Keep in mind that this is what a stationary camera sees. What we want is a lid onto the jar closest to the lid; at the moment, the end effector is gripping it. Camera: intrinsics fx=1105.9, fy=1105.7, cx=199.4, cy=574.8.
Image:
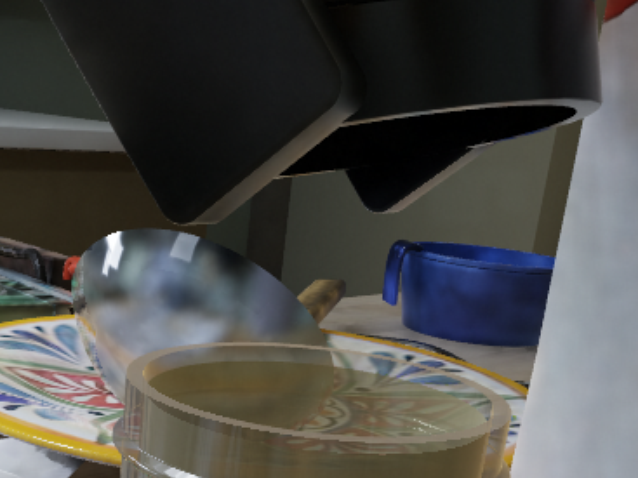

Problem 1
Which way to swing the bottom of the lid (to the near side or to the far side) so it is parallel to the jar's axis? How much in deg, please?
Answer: far side, 8°
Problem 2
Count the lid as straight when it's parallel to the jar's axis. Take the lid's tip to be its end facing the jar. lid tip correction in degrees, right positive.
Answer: -13
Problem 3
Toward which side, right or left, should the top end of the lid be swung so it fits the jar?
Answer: right
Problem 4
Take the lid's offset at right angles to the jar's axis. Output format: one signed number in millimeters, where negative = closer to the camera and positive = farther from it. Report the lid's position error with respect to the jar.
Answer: 3.9
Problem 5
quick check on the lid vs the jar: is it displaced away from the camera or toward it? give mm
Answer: away from the camera, 3.9 mm
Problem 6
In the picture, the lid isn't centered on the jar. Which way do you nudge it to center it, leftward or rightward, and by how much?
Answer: Leftward, 1.8 mm
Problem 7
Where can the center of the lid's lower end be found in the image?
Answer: (363, 148)
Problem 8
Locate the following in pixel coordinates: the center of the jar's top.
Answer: (317, 385)
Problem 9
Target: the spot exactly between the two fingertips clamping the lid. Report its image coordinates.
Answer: (383, 190)
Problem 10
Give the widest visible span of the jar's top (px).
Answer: 387 px
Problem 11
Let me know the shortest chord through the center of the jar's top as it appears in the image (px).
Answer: 90 px
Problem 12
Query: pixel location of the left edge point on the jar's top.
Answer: (127, 363)
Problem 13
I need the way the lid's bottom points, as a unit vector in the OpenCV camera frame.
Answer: [0.13, 0.96, 0.25]
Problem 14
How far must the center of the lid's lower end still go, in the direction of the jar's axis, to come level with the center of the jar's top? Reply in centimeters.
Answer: 2.65 cm
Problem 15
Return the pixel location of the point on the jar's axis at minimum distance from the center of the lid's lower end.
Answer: (347, 147)
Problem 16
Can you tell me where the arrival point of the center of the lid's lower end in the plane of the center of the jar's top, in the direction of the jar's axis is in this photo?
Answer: (333, 379)
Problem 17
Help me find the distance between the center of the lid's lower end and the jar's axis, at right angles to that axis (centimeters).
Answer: 0.43 cm
